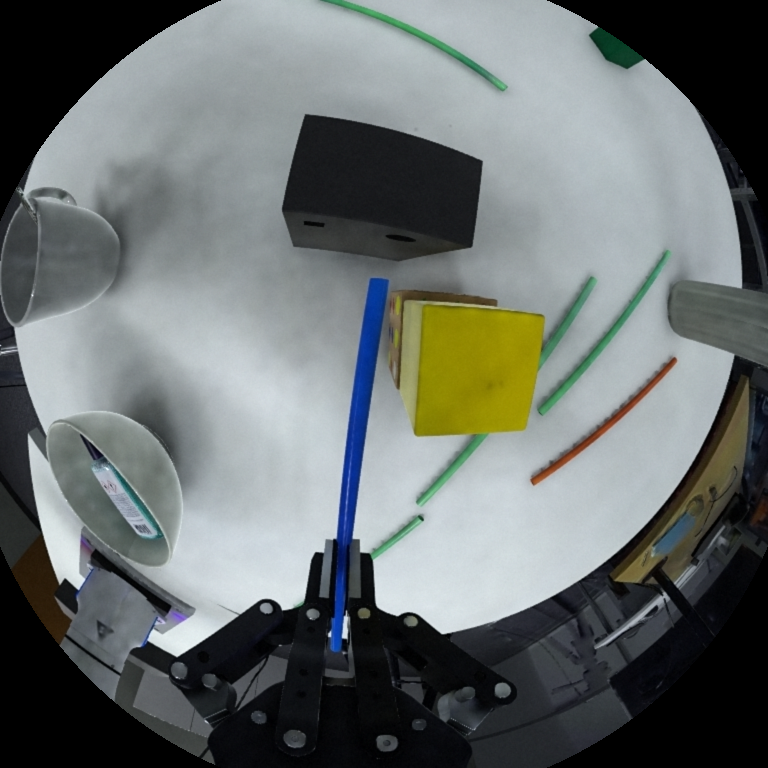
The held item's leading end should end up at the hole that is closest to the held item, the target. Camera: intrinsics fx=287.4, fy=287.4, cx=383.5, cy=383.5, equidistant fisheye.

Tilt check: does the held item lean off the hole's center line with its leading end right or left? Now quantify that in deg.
0°
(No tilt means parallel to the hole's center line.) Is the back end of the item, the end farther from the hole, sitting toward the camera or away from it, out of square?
Toward the camera
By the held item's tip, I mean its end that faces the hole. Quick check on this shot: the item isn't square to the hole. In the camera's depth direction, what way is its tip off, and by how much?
Away from the camera, 8°
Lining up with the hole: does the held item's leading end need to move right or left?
Right
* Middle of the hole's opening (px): (400, 238)
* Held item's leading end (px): (379, 279)
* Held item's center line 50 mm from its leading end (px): (362, 400)
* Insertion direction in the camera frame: [0.15, -0.94, -0.30]
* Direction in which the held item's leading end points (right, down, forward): [0.14, -0.98, -0.16]
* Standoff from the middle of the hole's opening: 18 mm
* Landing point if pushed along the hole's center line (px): (386, 235)
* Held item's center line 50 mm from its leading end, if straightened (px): (362, 395)
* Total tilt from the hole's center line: 8°
